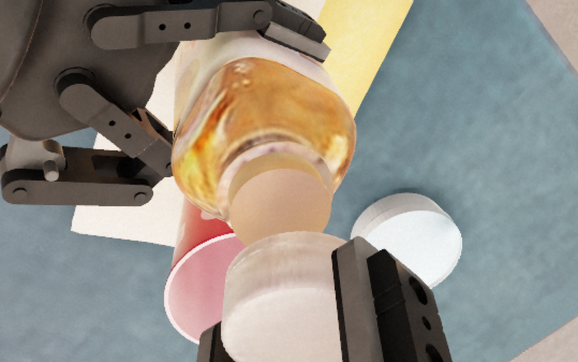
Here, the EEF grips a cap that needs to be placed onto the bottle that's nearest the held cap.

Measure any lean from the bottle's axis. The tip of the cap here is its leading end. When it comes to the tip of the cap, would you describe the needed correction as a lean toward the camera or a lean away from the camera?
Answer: Away
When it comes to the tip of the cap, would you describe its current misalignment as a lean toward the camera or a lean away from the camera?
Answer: Toward
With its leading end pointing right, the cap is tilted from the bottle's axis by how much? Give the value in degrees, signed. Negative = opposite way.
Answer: 10
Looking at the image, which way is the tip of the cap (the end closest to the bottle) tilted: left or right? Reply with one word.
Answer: right
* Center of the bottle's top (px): [281, 213]
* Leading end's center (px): [299, 282]
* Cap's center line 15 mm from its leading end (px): [301, 332]
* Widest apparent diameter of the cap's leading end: 148 px
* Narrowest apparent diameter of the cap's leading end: 96 px
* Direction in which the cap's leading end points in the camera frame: [-0.02, -0.59, 0.81]
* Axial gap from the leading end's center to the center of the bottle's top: 30 mm
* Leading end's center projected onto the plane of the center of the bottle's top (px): [281, 213]
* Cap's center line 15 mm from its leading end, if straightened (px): [310, 326]
